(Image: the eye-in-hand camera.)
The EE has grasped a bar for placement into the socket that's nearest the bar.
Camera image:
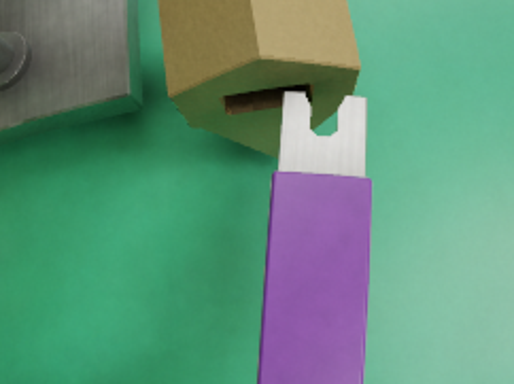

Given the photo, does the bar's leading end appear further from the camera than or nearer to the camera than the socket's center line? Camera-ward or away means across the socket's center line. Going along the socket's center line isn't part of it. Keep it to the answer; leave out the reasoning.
nearer

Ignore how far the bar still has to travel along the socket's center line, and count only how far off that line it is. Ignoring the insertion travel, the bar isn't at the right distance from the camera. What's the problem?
It's too close to the camera.

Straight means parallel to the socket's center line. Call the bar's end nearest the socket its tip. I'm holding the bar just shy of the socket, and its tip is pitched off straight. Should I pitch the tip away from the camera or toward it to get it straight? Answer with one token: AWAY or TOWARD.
TOWARD

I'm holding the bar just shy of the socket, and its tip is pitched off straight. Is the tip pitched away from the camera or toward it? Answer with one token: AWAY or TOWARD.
AWAY

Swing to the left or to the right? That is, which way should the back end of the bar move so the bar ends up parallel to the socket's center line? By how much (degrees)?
11° right

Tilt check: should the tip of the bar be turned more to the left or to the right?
left

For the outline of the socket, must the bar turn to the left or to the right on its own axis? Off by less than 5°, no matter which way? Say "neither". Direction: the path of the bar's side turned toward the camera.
neither

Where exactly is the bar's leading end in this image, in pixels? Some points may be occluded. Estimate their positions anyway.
(324, 97)

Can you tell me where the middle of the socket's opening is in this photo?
(267, 99)

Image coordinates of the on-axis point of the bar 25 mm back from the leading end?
(320, 200)

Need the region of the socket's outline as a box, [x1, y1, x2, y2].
[218, 82, 313, 115]

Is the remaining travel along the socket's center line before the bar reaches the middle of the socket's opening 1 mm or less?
no

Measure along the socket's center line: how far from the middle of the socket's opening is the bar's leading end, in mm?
5.8 mm

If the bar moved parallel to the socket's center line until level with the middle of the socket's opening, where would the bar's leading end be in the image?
(320, 74)

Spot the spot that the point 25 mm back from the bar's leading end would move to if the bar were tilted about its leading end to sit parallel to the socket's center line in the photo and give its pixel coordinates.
(342, 205)
